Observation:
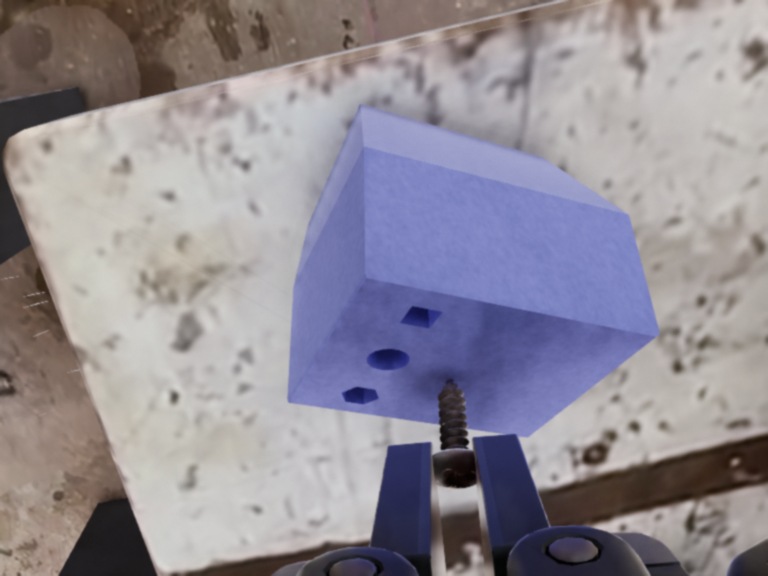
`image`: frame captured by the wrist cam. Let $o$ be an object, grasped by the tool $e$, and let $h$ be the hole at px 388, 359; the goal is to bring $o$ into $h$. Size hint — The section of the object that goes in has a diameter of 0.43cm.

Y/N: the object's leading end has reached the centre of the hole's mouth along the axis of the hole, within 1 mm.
Yes
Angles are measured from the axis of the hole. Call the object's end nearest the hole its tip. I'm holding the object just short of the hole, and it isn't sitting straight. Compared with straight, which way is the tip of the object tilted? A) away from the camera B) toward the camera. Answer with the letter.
A
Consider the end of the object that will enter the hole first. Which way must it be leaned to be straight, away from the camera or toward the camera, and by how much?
Toward the camera, 4.7°
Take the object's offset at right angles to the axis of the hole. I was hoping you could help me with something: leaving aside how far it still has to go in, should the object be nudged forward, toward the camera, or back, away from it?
forward
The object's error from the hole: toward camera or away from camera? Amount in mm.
Away from camera, 7.3 mm.
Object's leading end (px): (449, 380)
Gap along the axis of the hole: 0.2 mm
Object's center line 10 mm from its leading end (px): (453, 437)
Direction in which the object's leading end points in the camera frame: [0.00, -0.77, 0.63]
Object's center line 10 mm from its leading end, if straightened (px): (454, 440)
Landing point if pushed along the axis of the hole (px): (449, 379)
